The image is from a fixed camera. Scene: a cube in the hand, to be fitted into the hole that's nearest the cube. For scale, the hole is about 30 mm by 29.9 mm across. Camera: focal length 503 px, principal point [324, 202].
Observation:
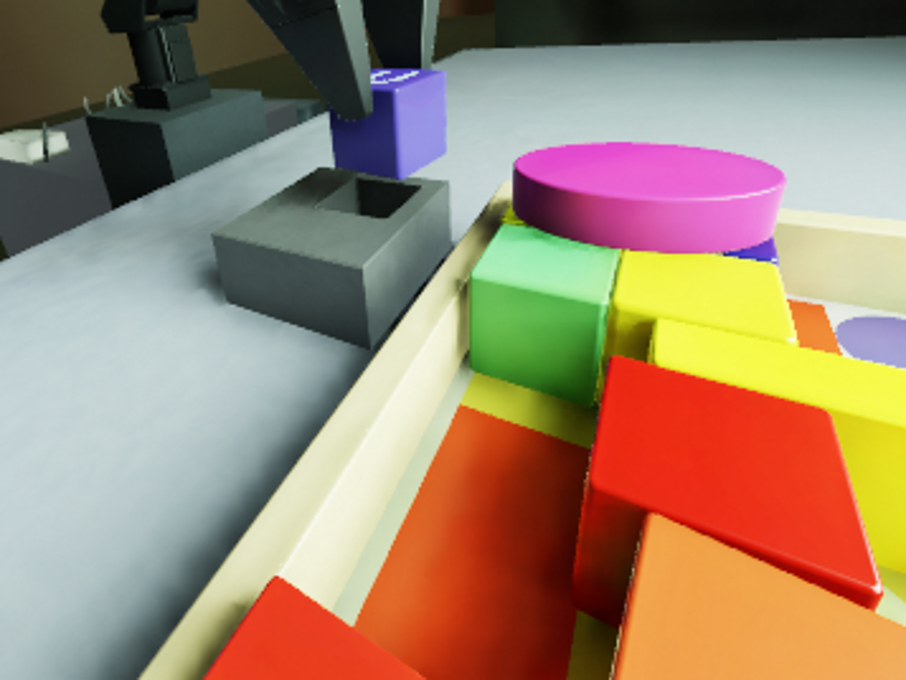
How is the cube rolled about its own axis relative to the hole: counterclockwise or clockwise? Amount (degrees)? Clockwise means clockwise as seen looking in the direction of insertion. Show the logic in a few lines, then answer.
Across its bottom, its midline runs from [358, 155] to [426, 167]
Matched to the hole, that would run from [354, 157] to [429, 165]
So it's rolled about 9° clockwise
=> Clockwise, 9°
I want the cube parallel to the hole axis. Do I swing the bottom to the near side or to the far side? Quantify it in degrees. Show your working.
If it were straight, the cube would be seen about 71° from end-on
It's seen about 70° from end-on
Its top leans 71 - 70 = 1° to the near side, so its bottom points to the far side
=> Near side, 1°
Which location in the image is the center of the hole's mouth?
[368, 196]
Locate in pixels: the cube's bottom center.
[390, 161]
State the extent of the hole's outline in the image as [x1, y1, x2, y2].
[312, 177, 423, 219]
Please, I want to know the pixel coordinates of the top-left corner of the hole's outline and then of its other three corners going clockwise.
[312, 207], [354, 177], [423, 186], [386, 219]
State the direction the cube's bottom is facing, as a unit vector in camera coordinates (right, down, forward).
[0.11, 0.91, 0.40]
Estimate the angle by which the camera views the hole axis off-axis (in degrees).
67°
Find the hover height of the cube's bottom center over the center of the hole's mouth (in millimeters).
13.2 mm
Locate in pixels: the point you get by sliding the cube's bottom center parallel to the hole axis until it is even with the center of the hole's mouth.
[392, 195]
